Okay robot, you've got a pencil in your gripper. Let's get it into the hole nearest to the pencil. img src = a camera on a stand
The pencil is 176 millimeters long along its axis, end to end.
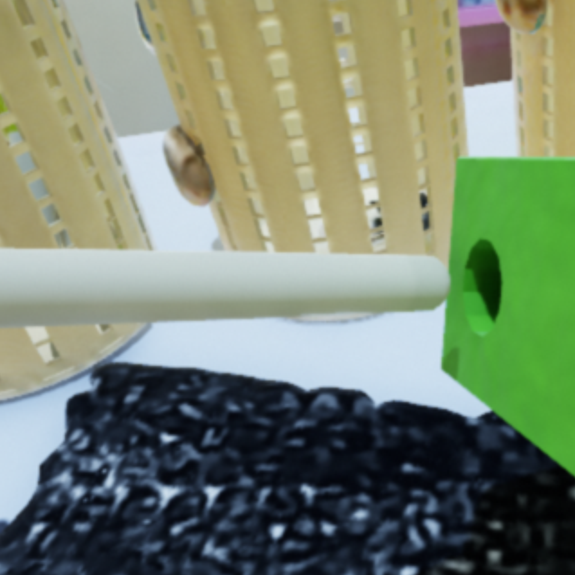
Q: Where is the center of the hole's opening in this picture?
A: (481, 287)

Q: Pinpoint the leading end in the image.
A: (440, 283)

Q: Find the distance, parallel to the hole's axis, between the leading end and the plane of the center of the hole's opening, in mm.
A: 4.4 mm

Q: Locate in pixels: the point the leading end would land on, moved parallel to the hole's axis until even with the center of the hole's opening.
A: (470, 283)

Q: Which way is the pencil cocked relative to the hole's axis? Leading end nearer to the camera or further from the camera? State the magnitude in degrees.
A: Further, 13°

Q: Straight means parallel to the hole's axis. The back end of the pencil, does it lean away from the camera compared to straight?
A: No

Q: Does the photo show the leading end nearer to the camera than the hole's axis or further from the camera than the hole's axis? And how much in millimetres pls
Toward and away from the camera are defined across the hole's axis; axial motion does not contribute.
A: Further, 3.7 mm

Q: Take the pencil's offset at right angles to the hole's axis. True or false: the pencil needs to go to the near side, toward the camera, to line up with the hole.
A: True

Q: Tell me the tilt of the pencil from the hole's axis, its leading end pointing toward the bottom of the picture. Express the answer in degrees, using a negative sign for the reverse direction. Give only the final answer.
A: -1
